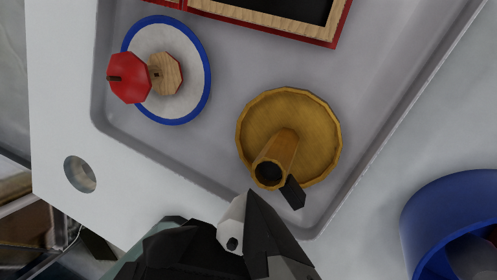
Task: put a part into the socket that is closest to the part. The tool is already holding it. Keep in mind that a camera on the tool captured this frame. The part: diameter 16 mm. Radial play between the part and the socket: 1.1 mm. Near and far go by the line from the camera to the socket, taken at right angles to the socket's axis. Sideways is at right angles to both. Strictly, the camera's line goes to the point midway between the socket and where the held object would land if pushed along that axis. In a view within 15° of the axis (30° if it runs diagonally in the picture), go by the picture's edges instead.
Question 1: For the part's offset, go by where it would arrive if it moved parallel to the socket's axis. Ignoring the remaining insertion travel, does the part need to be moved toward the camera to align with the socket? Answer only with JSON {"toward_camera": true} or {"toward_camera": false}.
{"toward_camera": false}

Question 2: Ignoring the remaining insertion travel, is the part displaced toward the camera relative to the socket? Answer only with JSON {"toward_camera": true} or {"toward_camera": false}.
{"toward_camera": true}

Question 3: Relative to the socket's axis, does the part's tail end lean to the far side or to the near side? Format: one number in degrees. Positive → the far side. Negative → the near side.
-1
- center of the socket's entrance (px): (267,174)
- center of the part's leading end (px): (251,205)
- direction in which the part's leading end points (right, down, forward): [0.29, -0.32, 0.90]
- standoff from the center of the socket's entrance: 45.0 mm
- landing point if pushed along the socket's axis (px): (272,164)
